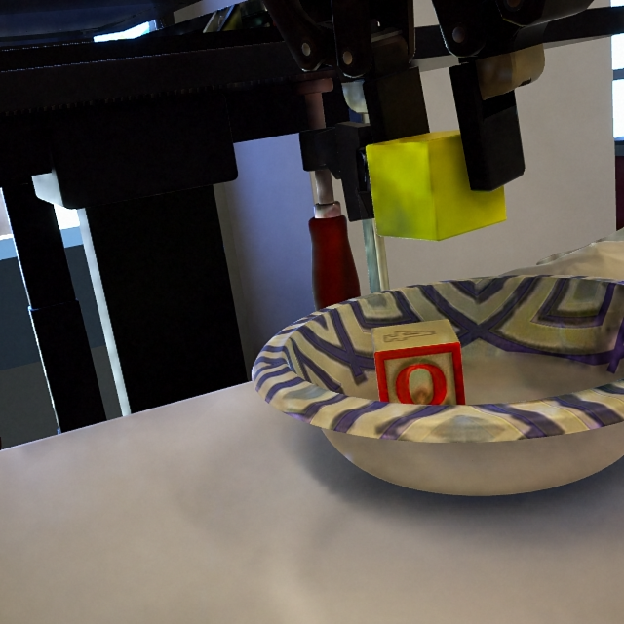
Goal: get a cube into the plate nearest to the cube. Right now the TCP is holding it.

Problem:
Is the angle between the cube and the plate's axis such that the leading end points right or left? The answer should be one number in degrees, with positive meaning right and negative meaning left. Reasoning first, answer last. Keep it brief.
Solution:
Leading end at (440, 228)
20 mm back along its center line: (433, 166)
If it were straight, that would be at (435, 166)
The difference has a component of 1.3 px left
At about 3.23 px/mm, that's 1.3 / 3.23 = 0.4 mm
Its tail end leans asin(0.4 / 20) = 1° that way, so its leading end points right
So: 1

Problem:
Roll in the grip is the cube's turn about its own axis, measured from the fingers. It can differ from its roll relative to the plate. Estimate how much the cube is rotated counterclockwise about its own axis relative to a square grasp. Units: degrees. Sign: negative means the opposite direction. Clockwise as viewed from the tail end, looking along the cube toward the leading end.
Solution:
-8
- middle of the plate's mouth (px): (475, 331)
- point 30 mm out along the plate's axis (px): (468, 243)
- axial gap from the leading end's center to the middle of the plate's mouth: 36.0 mm
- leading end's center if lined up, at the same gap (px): (467, 225)
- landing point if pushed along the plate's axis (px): (450, 334)
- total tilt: 1 degree
